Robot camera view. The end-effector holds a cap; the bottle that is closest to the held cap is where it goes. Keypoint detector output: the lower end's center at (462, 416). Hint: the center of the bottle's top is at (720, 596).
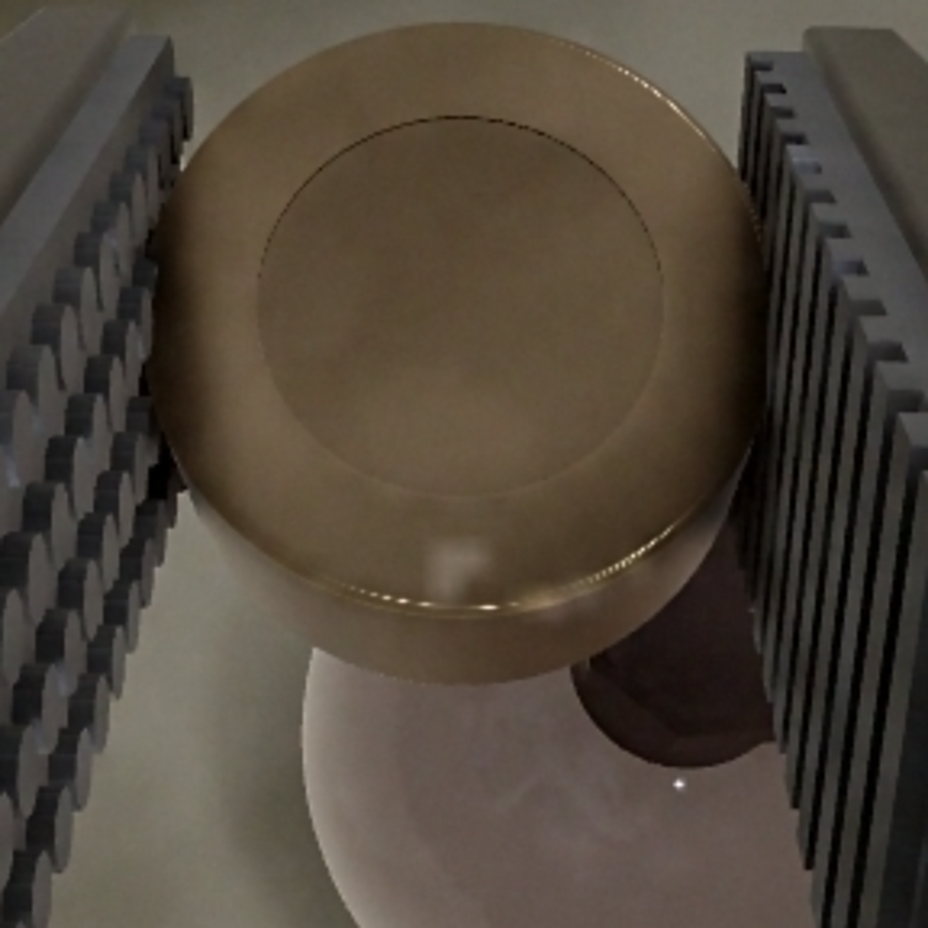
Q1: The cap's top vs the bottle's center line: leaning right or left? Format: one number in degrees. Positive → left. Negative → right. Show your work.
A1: Lower end at (462, 416)
10 mm back along its center line: (461, 341)
If it were straight, that would be at (461, 356)
The difference has a component of 0.1 px left
At about 21.19 px/mm, that's 0.1 / 21.19 = 0.0 mm
Its top leans asin(0.0 / 10) = 0° that way
Final answer: 0
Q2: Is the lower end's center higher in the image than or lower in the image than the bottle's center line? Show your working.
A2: Lower end at (462, 416), bottle at (720, 596)
Gap along the axis ≈ 58.2 mm
Pushed straight on, it lands at (466, 621)
Its miss has a component of 26.5 px down in the image
Scale that way ≈ 12.2 px/mm
Offset = 26.5 / 12.2 = 2.2 mm
Final answer: Lower
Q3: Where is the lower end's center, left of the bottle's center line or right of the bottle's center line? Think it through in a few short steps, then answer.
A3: Lower end at (462, 416), bottle at (720, 596)
Gap along the axis ≈ 58.2 mm
Pushed straight on, it lands at (466, 621)
Its miss has a component of 253.6 px left
Scale that way ≈ 12.41 px/mm
Offset = 253.6 / 12.41 = 20.4 mm
Final answer: Left
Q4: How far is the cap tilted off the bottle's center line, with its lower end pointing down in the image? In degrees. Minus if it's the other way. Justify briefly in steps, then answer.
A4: Lower end at (462, 416)
10 mm back along its center line: (461, 341)
If it were straight, that would be at (461, 356)
The difference has a component of 15.6 px up in the image
At about 20.36 px/mm, that's 15.6 / 20.36 = 0.8 mm
Its top leans asin(0.8 / 10) = 5° that way, so its lower end points down in the image
Final answer: 5
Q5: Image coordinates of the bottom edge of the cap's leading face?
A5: (461, 690)
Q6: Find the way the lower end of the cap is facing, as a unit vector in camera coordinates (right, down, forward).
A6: [-0.02, 0.24, 0.97]
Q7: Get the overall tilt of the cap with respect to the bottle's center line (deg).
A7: 4
